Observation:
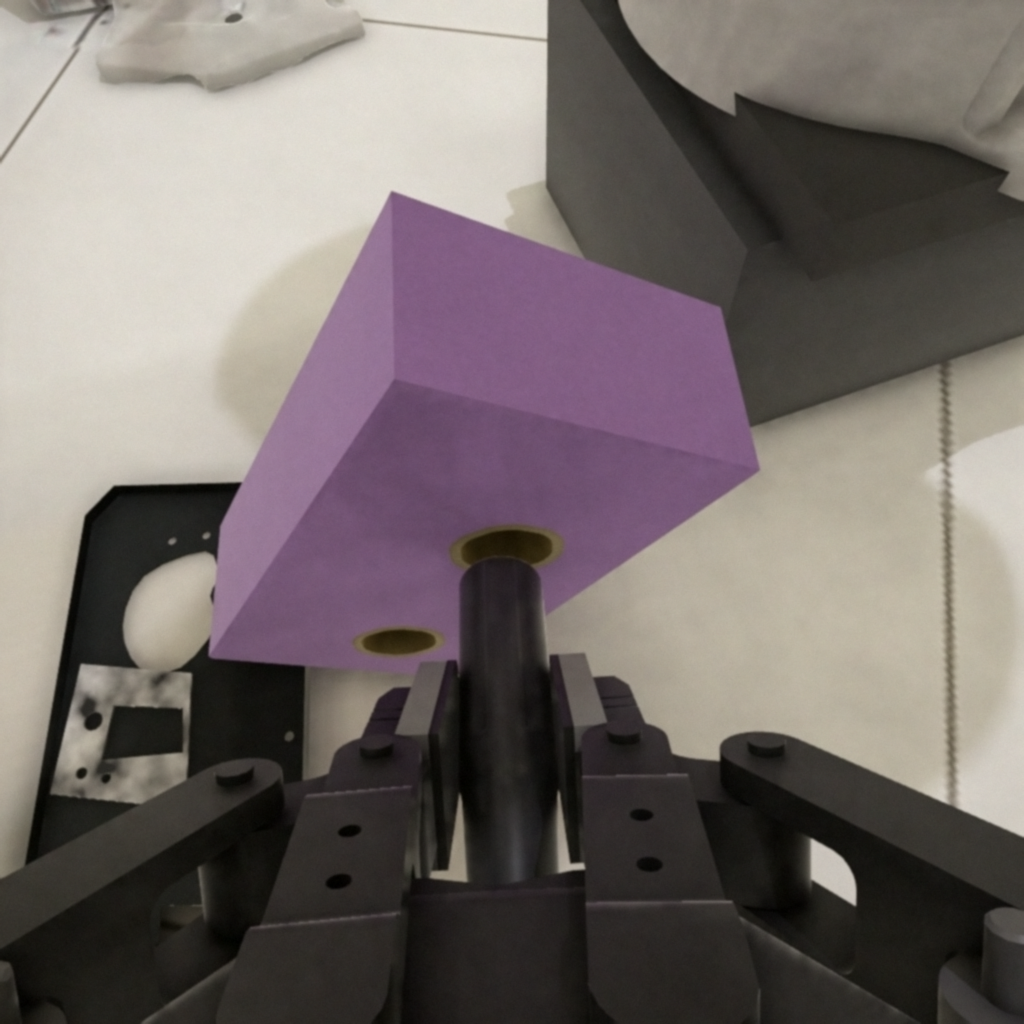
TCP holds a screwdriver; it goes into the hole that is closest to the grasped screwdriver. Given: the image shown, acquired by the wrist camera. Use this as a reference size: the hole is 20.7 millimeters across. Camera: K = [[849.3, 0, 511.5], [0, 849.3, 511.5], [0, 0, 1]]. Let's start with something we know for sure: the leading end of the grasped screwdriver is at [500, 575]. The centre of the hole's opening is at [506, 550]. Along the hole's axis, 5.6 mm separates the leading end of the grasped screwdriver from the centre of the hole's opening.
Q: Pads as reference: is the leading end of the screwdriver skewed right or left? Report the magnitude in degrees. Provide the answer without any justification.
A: 0°

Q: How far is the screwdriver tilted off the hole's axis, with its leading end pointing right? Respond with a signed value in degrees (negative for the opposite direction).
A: +1

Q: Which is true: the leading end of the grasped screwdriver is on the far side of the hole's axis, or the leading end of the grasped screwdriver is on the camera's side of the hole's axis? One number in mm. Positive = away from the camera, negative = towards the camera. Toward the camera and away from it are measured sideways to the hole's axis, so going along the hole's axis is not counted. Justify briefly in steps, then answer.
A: Leading end at [500, 575], hole at [506, 550]
Gap along the axis ≈ 5.6 mm
Pushed straight in, it lands at [498, 551]
Its miss has a component of 0.2 px away from the camera
Scale that way ≈ 1.92 px/mm
Offset = 0.2 / 1.92 = 0.1 mm
So: +0.1

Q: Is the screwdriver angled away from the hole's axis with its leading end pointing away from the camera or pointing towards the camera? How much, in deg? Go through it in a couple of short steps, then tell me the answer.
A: If it were straight, the screwdriver would be seen about 67° from end-on
It's seen about 51° from end-on
Its tail end leans 67 - 51 = 16° towards the camera, so its leading end points away from the camera
So: 16° away
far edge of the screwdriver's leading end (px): [501, 598]
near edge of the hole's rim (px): [505, 530]
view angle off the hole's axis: 65°
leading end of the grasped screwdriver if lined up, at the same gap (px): [508, 574]
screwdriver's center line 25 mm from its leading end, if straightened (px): [508, 688]
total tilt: 16°
